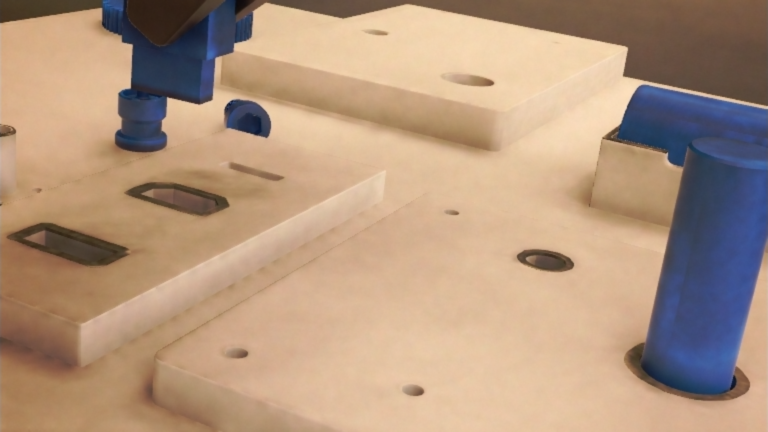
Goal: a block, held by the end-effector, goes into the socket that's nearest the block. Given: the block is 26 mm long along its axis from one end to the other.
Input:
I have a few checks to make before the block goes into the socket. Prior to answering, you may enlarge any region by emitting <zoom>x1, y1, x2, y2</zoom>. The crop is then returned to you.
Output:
<zoom>20, 40, 260, 280</zoom>
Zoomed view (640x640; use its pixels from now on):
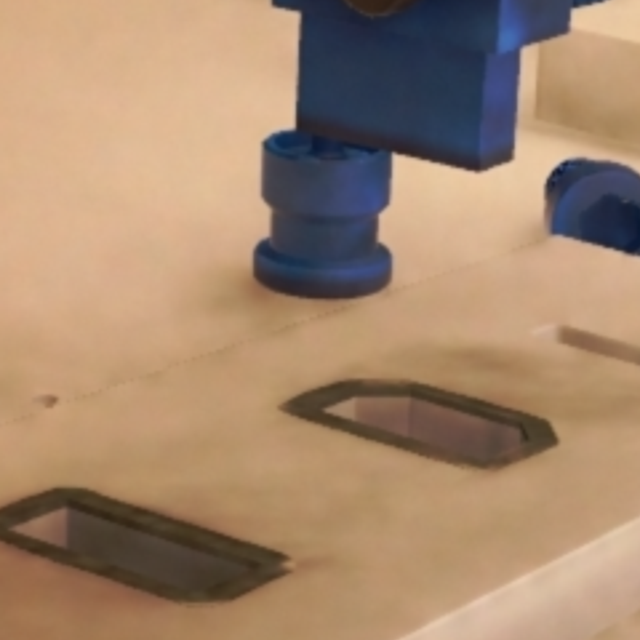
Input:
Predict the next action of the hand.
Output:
Move the block 2 mm to the right and 2 mm toward the viewer. Then guide it straight in.
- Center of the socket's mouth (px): (430, 419)
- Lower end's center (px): (414, 141)
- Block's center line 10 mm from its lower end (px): (421, 23)
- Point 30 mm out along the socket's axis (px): (447, 76)
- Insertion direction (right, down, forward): [-0.11, 0.93, 0.35]
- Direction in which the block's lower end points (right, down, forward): [-0.12, 0.93, 0.34]
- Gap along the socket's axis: 24 mm
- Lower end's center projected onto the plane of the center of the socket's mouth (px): (402, 411)
